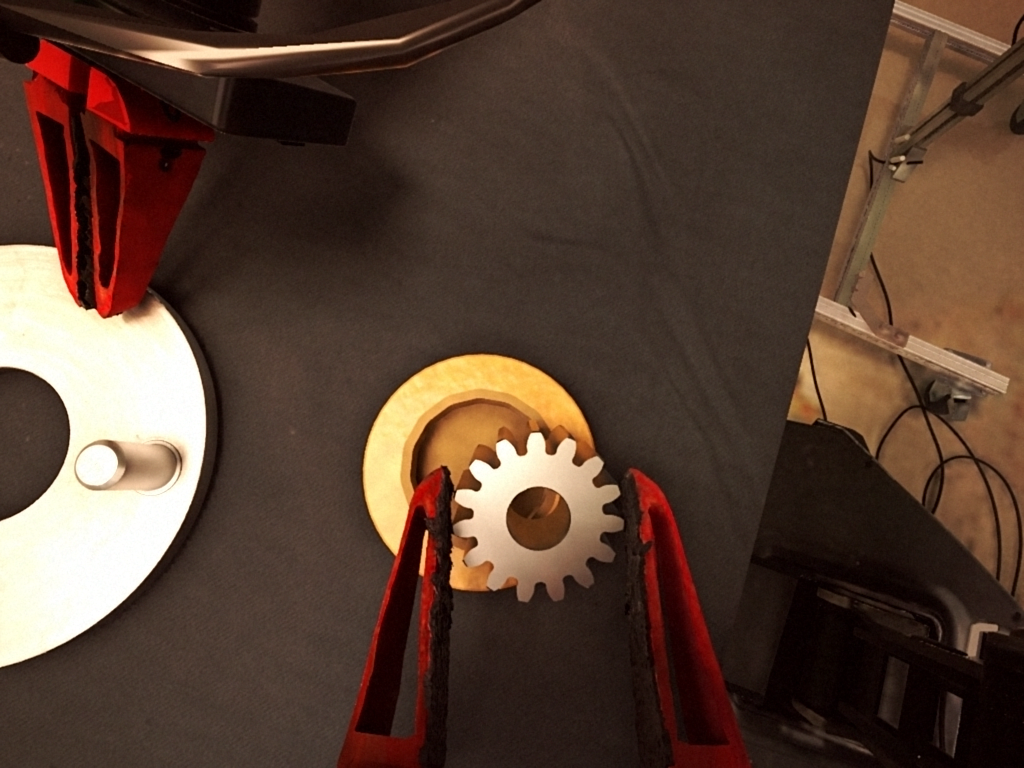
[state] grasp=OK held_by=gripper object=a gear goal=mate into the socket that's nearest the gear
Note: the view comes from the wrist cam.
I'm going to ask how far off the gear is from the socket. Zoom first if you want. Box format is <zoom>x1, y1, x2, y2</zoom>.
<zoom>310, 330, 740, 760</zoom>
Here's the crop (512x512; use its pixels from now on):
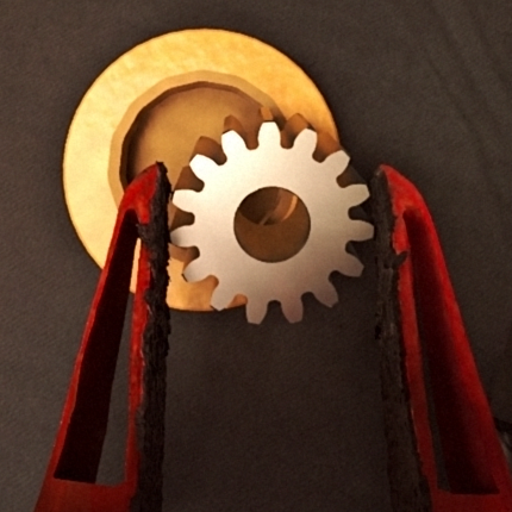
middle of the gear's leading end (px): x=266, y=194
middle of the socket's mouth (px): x=203, y=164
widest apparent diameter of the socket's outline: 170 px
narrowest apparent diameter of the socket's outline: 166 px
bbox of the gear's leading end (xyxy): [179, 107, 353, 279]
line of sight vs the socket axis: 2 deg
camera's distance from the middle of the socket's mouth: 16.8 cm
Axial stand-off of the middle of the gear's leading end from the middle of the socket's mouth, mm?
Unclear when looking along the axis: probably 0 to 18 mm. A side view would settle it.
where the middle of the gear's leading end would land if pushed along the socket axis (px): x=263, y=193
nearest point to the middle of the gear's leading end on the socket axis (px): x=202, y=162
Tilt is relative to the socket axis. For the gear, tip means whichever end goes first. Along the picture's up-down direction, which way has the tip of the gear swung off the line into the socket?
Upward
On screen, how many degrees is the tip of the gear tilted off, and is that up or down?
13°, up
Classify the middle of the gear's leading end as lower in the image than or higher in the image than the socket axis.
lower
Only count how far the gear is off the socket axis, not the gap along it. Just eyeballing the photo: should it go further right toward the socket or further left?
It should go further left.
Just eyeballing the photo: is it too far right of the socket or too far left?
It's too far right.
